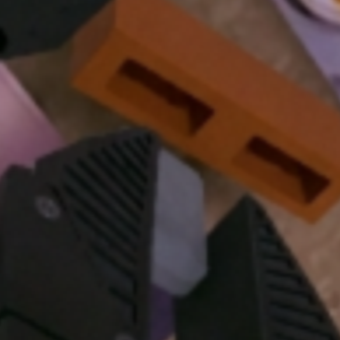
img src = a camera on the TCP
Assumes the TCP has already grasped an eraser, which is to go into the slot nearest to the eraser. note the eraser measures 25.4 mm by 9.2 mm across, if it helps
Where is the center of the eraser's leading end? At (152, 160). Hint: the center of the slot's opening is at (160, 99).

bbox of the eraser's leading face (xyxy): [102, 122, 200, 197]
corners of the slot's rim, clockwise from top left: (128, 56), (216, 110), (190, 139), (102, 87)
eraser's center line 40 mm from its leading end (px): (155, 257)
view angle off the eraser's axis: 30.5°
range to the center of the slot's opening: 23.9 cm
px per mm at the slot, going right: 4.0
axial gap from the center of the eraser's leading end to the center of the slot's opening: 9.2 mm
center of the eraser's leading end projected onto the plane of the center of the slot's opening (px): (151, 139)
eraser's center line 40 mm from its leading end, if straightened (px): (155, 273)
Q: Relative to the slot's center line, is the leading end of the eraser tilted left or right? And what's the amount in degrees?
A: left, 0.3°
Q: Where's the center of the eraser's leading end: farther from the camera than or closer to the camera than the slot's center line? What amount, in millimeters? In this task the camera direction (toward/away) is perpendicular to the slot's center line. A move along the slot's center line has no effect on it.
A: farther, 12.1 mm
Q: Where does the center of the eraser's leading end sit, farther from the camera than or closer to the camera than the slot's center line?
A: farther
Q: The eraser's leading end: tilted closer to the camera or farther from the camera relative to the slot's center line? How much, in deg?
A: farther, 6.5°
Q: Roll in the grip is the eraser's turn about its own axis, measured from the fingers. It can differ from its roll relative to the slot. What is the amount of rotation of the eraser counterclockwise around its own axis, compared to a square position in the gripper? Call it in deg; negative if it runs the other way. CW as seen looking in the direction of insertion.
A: -0.8
